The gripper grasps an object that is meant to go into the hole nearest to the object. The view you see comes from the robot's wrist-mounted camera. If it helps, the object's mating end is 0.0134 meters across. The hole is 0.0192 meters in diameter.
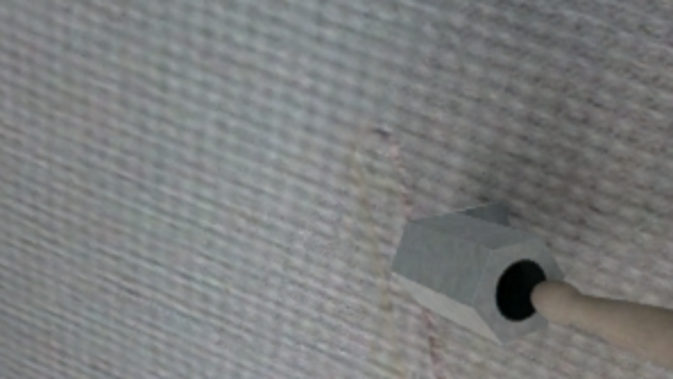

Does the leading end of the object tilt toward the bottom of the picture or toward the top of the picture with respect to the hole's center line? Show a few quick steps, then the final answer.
Leading end at (536, 293)
30 mm back along its center line: (602, 315)
If it were straight, that would be at (600, 318)
The difference has a component of 3.0 px toward the top of the picture
At about 3.36 px/mm, that's 3.0 / 3.36 = 0.9 mm
Its tail end leans asin(0.9 / 30) = 2° that way, so its leading end points toward the bottom of the picture
Answer: Down
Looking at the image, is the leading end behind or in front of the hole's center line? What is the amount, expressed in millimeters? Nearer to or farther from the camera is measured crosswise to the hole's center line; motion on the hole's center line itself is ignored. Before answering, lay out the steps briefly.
Leading end at (536, 293), hole at (522, 290)
Gap along the axis ≈ 0.8 mm
Pushed straight in, it lands at (535, 293)
Its miss has a component of 13.0 px away from the viewer
Scale that way ≈ 2.38 px/mm
Offset = 13.0 / 2.38 = 5.5 mm
Answer: 5.5 mm behind
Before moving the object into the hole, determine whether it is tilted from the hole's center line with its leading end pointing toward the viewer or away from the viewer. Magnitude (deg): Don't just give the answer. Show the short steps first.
If it were straight, the object would be seen about 42° from end-on
It's seen about 42° from end-on
Its tail end leans 42 - 42 = 0°
Answer: 0°
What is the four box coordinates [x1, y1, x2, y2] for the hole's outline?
[497, 261, 545, 319]
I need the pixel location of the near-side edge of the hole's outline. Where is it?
(499, 282)
